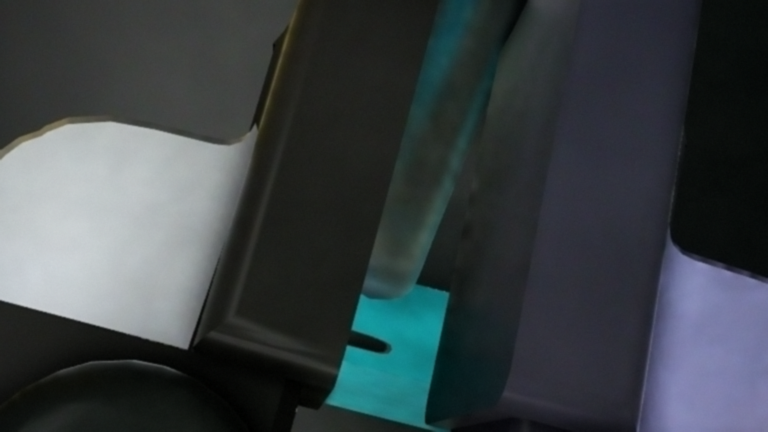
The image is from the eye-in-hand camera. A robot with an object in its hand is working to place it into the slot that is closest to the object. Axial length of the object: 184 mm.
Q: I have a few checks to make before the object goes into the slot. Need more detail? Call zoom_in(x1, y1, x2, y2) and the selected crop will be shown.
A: zoom_in(220, 110, 520, 410)
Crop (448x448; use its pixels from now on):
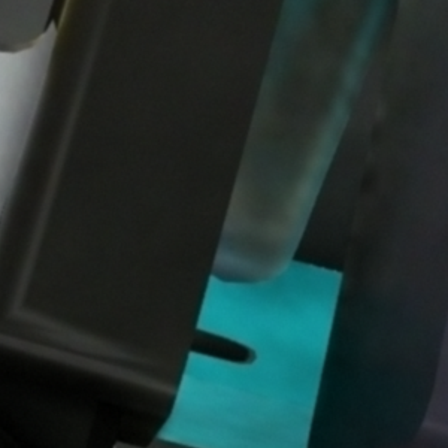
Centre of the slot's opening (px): (188, 338)
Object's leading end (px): (211, 272)
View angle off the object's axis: 18°
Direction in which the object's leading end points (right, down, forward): [-0.12, 0.38, 0.92]
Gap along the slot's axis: 18.3 mm
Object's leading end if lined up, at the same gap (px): (200, 287)
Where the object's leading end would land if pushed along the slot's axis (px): (198, 324)
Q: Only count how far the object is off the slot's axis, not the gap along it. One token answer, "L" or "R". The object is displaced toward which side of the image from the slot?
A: R
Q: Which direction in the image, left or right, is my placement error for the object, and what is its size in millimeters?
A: Right, 0.8 mm
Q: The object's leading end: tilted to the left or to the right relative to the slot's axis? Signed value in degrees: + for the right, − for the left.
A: -1
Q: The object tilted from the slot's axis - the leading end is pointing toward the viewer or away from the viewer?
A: Away
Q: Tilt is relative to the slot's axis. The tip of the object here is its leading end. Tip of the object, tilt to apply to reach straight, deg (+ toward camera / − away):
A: 5°
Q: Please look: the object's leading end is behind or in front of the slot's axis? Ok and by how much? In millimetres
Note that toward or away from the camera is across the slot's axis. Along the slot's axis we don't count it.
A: 2.2 mm behind
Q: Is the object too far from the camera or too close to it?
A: Too far from the camera, by 2.2 mm.
